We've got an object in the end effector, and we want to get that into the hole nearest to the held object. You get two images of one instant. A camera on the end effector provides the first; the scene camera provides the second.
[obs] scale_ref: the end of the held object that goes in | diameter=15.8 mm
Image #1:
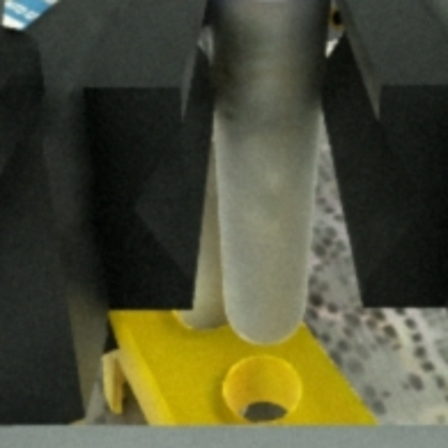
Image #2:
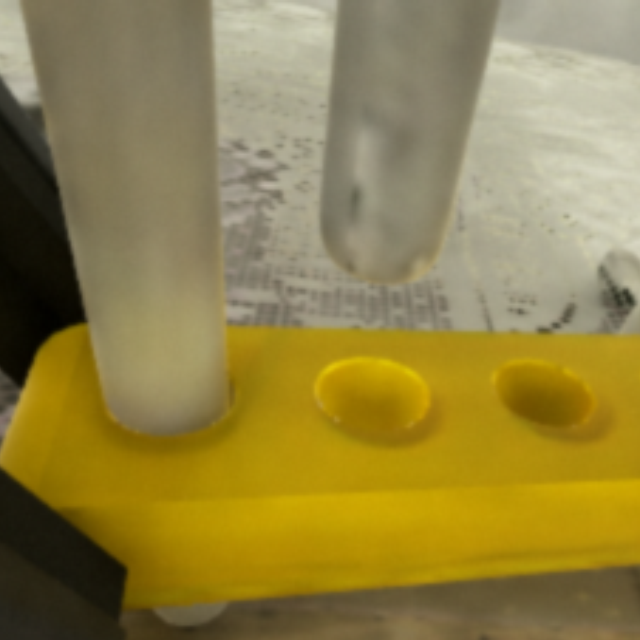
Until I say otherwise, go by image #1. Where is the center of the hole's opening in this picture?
(262, 387)
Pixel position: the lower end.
(264, 322)
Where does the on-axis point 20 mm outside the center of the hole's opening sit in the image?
(261, 329)
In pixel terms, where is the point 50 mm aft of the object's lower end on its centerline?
(267, 124)
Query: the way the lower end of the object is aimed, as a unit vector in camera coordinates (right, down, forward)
[0.00, 0.74, 0.67]
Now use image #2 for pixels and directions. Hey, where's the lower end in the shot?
(377, 265)
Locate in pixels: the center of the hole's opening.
(373, 391)
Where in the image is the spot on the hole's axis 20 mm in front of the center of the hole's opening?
(390, 269)
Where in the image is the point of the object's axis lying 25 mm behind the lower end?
(411, 53)
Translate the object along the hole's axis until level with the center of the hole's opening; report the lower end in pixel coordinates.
(362, 385)
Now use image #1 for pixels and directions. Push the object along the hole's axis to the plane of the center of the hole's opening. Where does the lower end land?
(265, 379)
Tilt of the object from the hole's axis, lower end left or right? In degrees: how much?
left, 1°
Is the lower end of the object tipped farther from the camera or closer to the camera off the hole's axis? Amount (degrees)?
farther, 2°
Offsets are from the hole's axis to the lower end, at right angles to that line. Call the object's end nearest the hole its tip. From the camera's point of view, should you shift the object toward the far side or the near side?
The near side
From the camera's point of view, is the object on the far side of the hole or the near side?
The far side
